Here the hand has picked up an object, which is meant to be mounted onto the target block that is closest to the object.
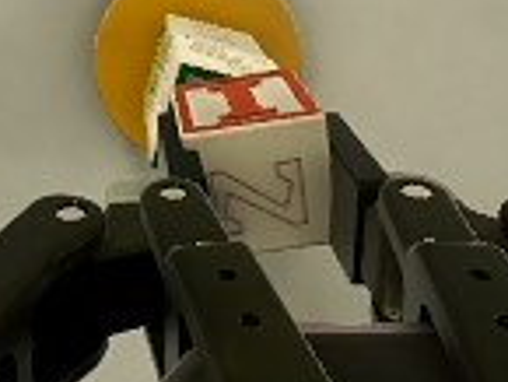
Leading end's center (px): [238, 131]
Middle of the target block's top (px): [220, 130]
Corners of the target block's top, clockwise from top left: [179, 59], [296, 90], [261, 198], [147, 168]
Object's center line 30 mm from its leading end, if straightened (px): [256, 183]
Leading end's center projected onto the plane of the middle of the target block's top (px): [237, 129]
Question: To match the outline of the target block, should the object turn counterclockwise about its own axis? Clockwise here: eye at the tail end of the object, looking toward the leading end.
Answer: No
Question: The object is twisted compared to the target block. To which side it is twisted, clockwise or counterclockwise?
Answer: Counterclockwise
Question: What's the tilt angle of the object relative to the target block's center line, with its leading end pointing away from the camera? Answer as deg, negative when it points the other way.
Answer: -3
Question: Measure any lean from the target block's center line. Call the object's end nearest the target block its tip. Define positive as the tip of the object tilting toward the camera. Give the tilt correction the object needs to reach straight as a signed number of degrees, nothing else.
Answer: -3
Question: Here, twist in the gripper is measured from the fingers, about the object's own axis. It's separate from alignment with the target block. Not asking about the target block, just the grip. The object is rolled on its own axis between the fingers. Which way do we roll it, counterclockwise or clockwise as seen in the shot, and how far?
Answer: Clockwise, 9°
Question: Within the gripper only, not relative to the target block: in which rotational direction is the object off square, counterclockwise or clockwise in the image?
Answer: Counterclockwise
